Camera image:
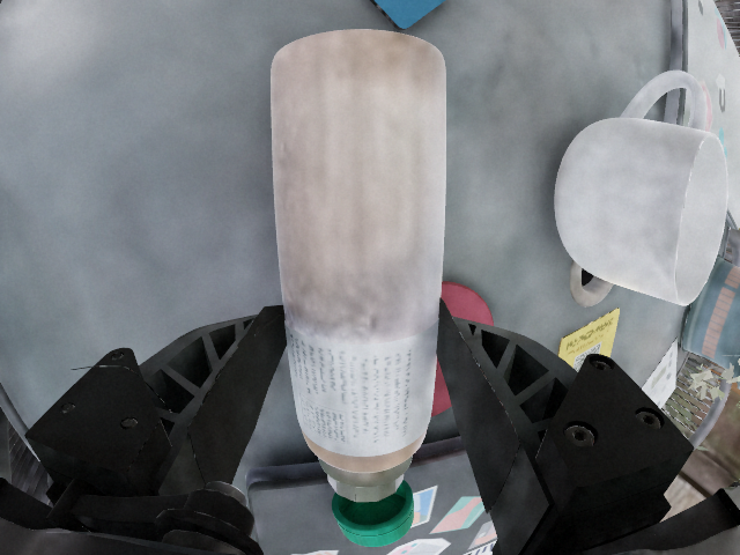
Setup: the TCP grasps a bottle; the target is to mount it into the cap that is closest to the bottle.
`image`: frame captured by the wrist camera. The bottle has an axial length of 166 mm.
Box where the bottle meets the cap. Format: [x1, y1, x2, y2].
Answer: [60, 95, 520, 555]
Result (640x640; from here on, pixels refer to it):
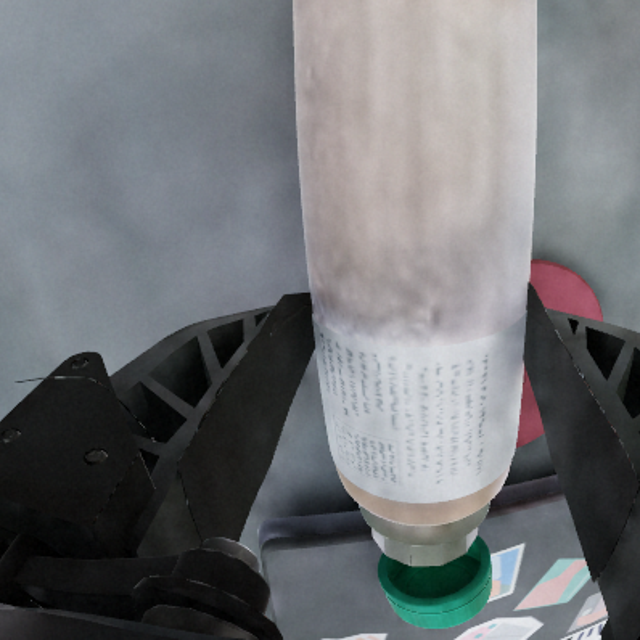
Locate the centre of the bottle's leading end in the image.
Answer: [424, 526]
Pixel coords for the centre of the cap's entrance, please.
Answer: [433, 561]
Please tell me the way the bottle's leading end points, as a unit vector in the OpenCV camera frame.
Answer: [0.01, 0.95, 0.31]
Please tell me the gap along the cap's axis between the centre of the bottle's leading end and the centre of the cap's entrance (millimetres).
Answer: 19.7
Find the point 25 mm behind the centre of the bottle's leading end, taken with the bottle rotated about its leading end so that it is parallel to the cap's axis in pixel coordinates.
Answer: [411, 471]
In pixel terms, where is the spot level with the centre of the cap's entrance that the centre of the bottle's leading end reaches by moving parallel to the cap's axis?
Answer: [434, 562]
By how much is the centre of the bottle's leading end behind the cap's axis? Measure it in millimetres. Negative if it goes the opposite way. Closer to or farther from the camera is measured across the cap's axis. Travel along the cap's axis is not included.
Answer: -0.3
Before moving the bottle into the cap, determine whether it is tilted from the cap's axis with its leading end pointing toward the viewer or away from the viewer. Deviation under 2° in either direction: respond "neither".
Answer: Away
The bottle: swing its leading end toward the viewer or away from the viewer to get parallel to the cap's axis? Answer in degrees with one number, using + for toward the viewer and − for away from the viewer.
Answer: 4.7
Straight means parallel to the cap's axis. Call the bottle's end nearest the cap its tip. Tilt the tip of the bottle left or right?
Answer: Right
